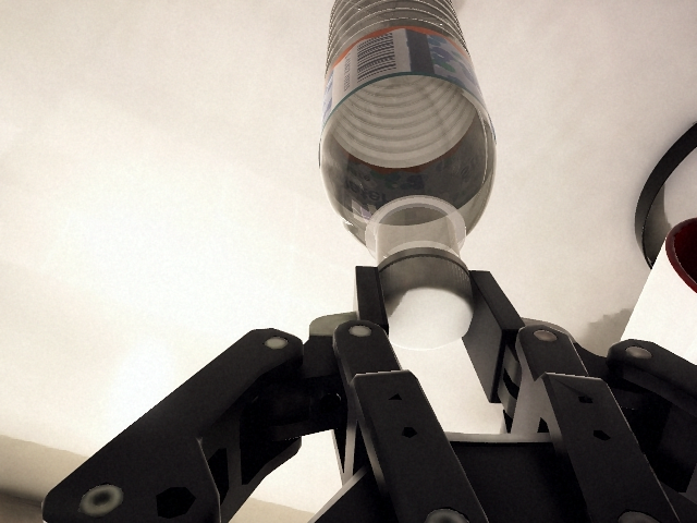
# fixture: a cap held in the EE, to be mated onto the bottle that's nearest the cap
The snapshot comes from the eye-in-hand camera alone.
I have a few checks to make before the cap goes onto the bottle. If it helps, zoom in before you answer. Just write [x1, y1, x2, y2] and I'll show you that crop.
[320, 180, 520, 380]
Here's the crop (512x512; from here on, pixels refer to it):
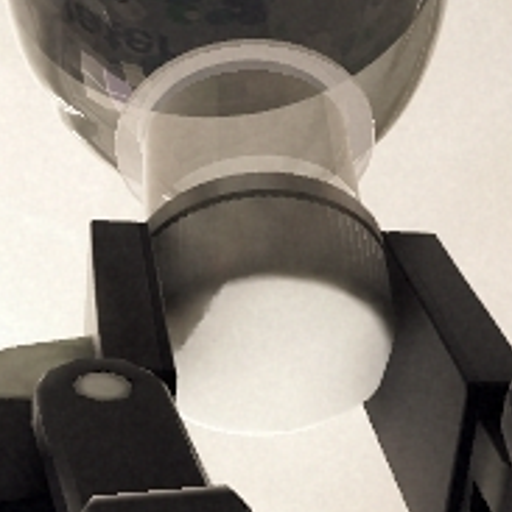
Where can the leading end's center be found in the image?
(256,264)
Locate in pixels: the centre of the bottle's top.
(244,150)
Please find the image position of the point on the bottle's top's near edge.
(233,48)
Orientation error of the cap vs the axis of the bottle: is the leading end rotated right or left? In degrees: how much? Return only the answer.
0.1° right
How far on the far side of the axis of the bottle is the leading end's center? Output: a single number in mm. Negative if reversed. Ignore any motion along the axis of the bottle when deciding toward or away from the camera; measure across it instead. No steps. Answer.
4.9
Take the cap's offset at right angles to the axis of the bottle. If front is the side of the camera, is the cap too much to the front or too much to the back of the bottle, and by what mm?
Too much to the back, 4.9 mm.
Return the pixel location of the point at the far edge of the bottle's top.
(254,240)
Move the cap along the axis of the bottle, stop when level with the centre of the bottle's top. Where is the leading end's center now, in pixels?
(247,179)
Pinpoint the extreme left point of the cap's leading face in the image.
(129,277)
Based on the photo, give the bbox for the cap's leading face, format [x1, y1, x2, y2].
[128, 170, 385, 348]
